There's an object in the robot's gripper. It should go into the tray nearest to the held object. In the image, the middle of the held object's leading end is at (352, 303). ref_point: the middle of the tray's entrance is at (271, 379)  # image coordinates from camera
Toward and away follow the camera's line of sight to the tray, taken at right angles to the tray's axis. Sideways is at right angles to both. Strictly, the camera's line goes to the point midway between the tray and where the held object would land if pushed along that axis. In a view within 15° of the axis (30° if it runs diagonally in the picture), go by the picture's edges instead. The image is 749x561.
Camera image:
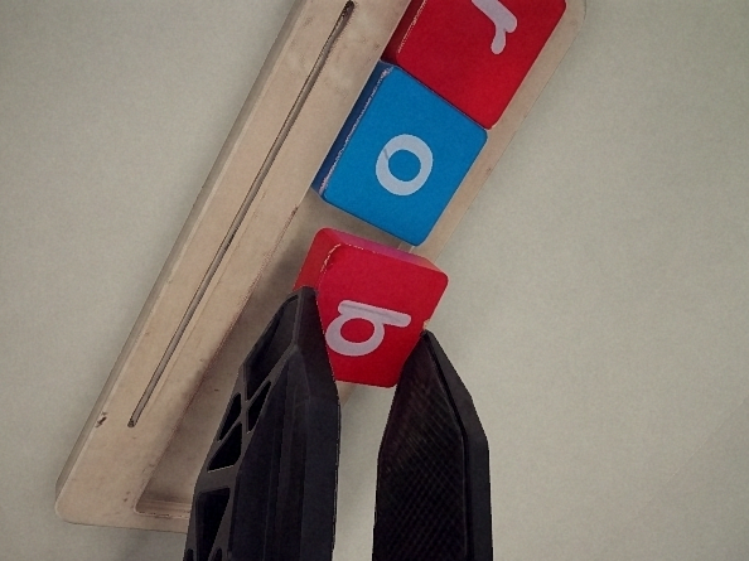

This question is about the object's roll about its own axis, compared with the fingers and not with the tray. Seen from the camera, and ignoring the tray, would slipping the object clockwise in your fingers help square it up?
Yes
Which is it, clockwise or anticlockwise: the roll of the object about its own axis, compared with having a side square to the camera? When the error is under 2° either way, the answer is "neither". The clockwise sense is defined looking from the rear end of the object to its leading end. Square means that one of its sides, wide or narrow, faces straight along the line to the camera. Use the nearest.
anticlockwise
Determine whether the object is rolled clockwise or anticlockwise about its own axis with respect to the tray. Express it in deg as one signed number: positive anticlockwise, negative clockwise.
7
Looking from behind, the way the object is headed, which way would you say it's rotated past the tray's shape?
Counterclockwise.
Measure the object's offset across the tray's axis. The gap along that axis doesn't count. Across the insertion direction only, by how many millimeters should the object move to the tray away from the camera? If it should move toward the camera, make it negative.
+16.2 mm
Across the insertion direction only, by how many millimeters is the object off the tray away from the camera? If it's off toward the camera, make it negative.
-16.2 mm
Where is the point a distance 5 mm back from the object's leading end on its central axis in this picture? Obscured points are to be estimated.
(360, 313)
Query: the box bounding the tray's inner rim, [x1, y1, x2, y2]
[132, 188, 415, 523]
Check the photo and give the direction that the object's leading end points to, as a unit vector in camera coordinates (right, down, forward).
[-0.40, -0.46, 0.79]
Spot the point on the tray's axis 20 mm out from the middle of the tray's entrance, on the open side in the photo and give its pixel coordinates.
(293, 427)
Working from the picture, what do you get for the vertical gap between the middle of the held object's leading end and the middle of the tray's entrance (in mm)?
11.5 mm
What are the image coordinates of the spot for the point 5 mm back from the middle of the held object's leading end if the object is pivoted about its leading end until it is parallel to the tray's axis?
(360, 313)
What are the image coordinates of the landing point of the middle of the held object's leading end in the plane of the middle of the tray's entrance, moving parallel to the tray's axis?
(335, 282)
